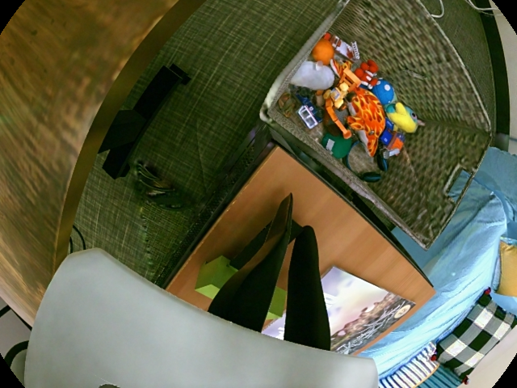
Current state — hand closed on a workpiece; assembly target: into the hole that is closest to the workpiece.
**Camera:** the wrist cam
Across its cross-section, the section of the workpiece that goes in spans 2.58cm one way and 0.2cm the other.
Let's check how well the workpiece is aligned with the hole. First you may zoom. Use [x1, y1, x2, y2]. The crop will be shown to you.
[200, 190, 310, 300]
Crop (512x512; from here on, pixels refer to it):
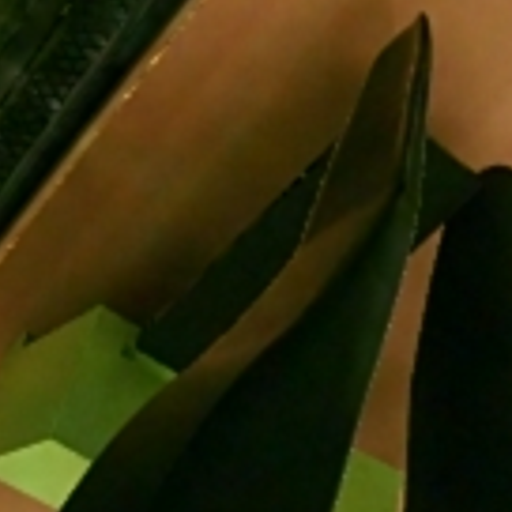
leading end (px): (184, 375)
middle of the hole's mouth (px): (178, 381)
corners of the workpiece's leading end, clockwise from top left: (131, 340), (235, 401), (235, 408), (130, 347)
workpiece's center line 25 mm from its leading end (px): (270, 297)
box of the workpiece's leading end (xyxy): [130, 340, 235, 408]
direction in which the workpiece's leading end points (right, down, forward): [-0.66, 0.71, 0.25]
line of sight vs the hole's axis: 35.6°
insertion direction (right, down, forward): [-0.61, 0.49, 0.62]
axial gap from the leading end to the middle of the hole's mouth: 0.20 cm
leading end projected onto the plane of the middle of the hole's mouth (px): (178, 378)

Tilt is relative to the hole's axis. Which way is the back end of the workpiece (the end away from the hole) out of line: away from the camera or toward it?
Away from the camera

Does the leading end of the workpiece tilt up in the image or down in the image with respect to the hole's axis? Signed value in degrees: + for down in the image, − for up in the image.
16.8

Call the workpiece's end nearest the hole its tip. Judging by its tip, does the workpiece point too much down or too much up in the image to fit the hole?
down

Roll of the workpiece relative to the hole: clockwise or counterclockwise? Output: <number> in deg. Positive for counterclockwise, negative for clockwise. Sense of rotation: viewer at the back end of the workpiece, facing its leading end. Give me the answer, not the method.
-0.1
